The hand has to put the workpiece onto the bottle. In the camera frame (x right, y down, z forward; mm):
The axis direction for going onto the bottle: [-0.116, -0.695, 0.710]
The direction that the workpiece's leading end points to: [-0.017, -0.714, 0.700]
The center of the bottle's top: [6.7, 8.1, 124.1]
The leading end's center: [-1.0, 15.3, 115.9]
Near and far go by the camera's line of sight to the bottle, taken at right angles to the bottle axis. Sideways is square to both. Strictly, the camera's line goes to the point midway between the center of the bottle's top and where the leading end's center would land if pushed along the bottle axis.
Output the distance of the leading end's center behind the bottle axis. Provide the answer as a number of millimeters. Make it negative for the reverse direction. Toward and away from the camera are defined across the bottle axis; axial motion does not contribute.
-1.7
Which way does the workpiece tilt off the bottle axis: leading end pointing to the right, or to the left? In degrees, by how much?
6° right
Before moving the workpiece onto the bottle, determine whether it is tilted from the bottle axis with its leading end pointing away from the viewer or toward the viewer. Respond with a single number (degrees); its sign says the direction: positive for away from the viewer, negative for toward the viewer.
0
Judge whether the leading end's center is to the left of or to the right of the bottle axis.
Left
